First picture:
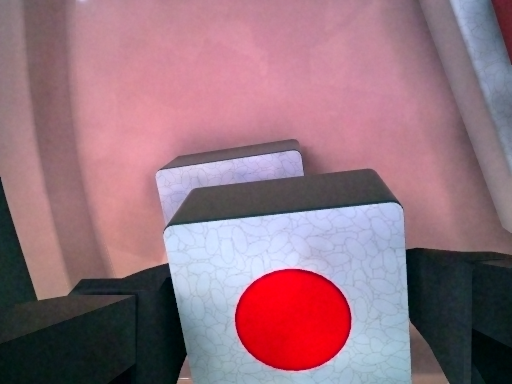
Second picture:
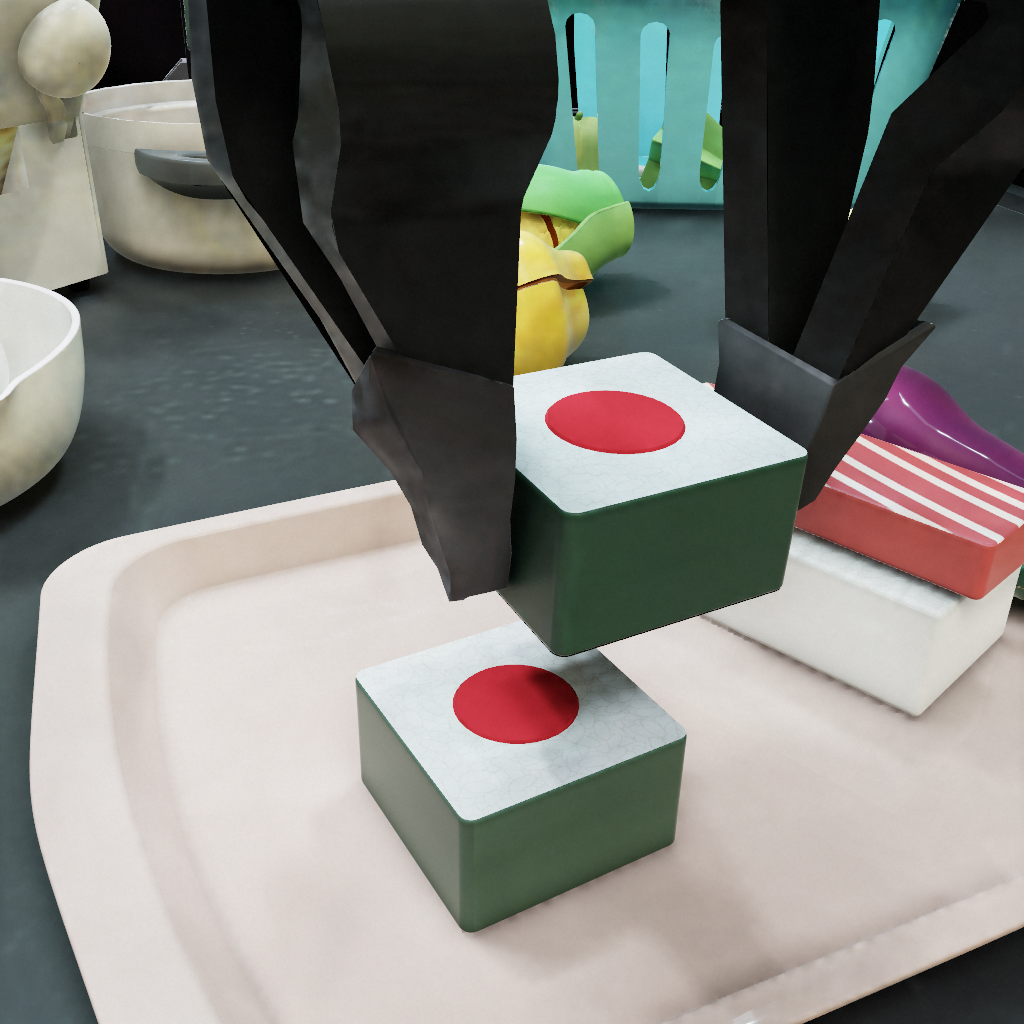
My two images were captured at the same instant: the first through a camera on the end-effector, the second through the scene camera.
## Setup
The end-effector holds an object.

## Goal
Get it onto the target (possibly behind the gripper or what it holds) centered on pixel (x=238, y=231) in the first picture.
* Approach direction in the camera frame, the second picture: [-0.02, 0.88, 0.47]
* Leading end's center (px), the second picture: (602, 554)

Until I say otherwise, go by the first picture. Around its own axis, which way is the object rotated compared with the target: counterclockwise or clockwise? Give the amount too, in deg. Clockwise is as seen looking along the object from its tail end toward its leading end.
Clockwise, 2°
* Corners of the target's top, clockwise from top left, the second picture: (349, 670), (555, 606), (694, 733), (464, 824)
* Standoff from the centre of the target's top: 21.9 mm

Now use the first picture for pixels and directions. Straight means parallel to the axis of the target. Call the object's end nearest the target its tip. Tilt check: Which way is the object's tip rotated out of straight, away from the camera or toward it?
The tip is rotated 3° toward the camera.

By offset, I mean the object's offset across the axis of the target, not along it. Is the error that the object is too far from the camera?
No
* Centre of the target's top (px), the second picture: (515, 700)
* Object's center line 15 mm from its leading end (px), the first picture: (292, 302)
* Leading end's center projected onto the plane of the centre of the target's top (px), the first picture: (290, 230)

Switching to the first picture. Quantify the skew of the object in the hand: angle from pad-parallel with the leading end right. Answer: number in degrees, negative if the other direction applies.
0
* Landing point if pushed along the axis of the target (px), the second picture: (594, 679)

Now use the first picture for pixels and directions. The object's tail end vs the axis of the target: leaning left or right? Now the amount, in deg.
Right, 1°

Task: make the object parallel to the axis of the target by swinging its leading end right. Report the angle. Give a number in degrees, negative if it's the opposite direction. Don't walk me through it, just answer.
1
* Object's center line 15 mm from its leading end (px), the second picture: (611, 461)

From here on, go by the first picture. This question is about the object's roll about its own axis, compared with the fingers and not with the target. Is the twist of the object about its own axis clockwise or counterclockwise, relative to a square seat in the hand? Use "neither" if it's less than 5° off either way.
neither
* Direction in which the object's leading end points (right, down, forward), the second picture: [-0.04, 0.86, 0.51]
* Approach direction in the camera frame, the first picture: [0.06, -0.24, 0.97]
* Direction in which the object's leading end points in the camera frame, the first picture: [0.06, -0.29, 0.96]
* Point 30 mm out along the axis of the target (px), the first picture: (222, 283)
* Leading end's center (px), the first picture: (291, 264)

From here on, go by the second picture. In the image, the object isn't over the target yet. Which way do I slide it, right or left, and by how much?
Left, 11.6 mm
